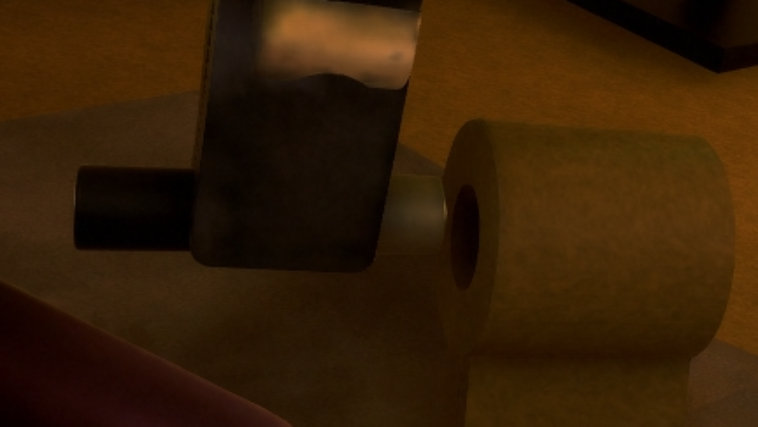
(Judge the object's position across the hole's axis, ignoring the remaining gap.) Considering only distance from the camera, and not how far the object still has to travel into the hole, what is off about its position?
It is too close to the camera
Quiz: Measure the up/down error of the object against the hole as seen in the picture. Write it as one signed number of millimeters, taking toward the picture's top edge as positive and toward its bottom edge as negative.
+3 mm
